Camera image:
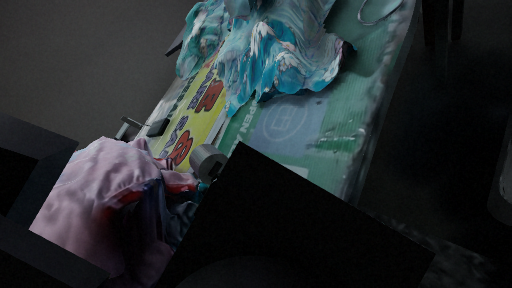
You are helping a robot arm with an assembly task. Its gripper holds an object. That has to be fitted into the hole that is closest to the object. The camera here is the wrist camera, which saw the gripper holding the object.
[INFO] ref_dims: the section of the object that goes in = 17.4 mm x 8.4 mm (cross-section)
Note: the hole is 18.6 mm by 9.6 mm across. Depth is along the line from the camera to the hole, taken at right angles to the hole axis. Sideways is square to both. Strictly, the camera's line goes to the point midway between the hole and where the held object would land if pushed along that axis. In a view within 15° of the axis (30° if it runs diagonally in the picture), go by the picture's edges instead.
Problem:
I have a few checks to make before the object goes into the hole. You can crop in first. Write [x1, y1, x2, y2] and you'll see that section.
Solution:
[160, 140, 260, 240]
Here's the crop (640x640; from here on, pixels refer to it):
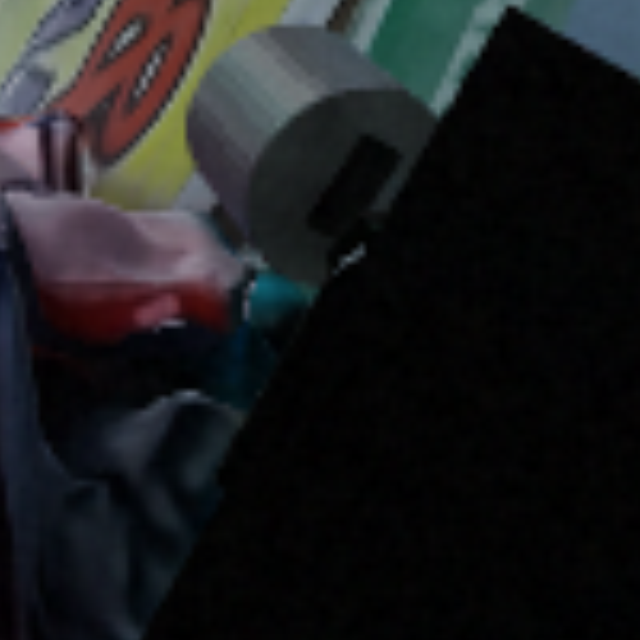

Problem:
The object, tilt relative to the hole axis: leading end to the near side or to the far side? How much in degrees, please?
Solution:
1 deg to the near side

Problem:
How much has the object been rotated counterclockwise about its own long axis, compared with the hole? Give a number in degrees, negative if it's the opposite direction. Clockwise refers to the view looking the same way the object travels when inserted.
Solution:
3

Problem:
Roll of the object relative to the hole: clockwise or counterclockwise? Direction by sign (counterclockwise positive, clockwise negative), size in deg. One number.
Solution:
3

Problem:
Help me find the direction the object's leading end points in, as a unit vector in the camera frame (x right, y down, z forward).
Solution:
[-0.56, -0.31, 0.77]

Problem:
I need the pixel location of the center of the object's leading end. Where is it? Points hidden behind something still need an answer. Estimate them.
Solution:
[354, 242]

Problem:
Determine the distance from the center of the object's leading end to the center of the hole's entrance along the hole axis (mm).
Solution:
3

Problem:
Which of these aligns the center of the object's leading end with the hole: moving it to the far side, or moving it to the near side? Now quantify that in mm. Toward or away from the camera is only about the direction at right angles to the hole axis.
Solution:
6 mm to the near side

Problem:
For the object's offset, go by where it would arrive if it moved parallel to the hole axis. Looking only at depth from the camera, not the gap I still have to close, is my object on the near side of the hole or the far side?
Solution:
It's on the far side.

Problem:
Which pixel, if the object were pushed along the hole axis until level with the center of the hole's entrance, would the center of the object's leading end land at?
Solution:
[346, 233]

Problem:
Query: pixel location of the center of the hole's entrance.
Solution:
[355, 188]

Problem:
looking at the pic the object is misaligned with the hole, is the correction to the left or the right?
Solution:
to the right

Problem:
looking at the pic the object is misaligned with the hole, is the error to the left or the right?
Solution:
to the left
